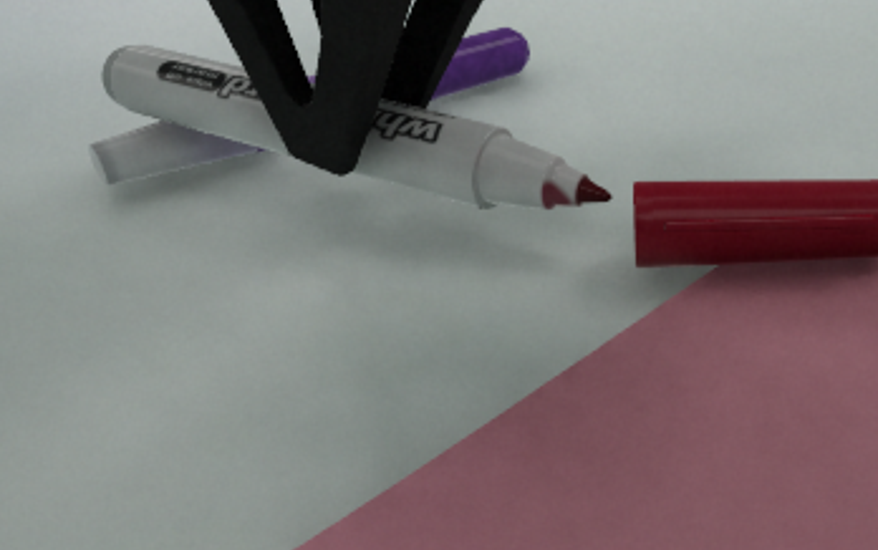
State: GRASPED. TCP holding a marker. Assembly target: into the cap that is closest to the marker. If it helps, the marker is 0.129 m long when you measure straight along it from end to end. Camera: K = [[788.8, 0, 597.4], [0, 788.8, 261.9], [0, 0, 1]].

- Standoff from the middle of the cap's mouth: 3.9 mm
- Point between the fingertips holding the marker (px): (352, 151)
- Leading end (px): (612, 198)

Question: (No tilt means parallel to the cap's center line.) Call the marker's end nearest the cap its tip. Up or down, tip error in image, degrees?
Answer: Down 15°

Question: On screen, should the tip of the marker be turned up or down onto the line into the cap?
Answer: up
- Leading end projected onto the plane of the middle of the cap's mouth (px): (634, 197)
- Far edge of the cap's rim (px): (634, 224)
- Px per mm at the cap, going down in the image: 5.6
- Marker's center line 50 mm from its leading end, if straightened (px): (345, 205)

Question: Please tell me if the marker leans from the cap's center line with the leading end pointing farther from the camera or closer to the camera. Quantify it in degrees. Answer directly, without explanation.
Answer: Closer, 19 deg

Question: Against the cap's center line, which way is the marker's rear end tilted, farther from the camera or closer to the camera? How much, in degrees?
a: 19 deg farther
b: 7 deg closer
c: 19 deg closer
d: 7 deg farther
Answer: a
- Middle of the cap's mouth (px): (634, 225)
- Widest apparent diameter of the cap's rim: 76 px
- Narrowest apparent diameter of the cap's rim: 1 px
